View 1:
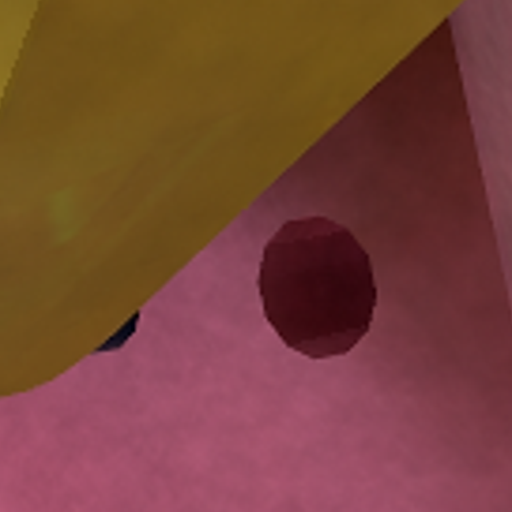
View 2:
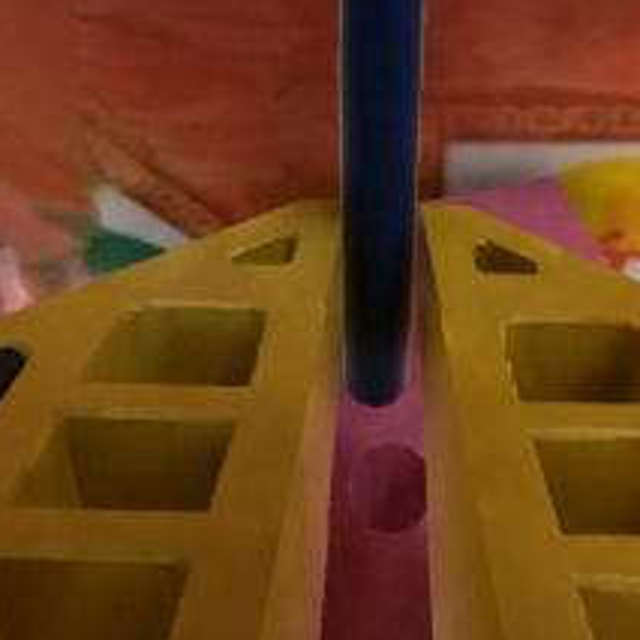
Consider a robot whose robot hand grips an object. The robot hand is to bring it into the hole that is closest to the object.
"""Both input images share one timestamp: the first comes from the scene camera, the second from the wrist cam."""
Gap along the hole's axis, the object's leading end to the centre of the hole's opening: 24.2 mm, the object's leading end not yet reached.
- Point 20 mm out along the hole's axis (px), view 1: (129, 327)
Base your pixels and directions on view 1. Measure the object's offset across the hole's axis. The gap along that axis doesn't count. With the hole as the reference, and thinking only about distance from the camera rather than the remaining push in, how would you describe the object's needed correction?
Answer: Further from the camera
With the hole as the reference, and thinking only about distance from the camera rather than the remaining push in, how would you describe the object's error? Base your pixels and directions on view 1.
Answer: Closer to the camera than the target
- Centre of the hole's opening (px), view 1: (315, 287)
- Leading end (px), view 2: (375, 377)
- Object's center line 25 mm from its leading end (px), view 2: (378, 219)
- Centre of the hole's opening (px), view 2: (390, 486)
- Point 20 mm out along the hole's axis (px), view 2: (393, 378)
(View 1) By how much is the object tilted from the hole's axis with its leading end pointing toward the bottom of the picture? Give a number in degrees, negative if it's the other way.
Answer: 4
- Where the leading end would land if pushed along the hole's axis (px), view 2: (374, 510)
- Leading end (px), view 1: (105, 296)
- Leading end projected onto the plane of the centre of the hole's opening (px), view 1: (337, 251)
